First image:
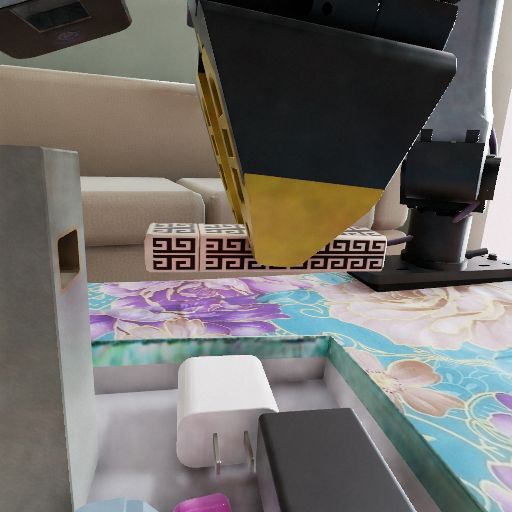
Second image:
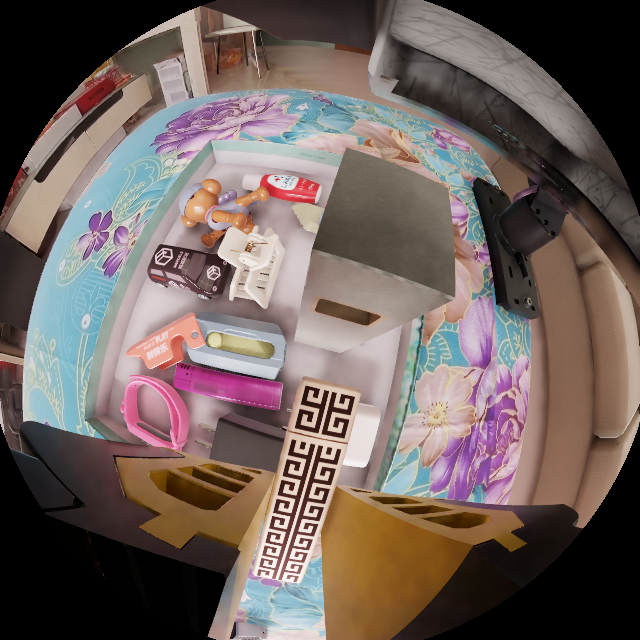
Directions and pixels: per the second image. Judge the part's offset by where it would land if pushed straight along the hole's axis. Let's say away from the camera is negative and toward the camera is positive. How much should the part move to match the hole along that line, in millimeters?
-3.8 mm
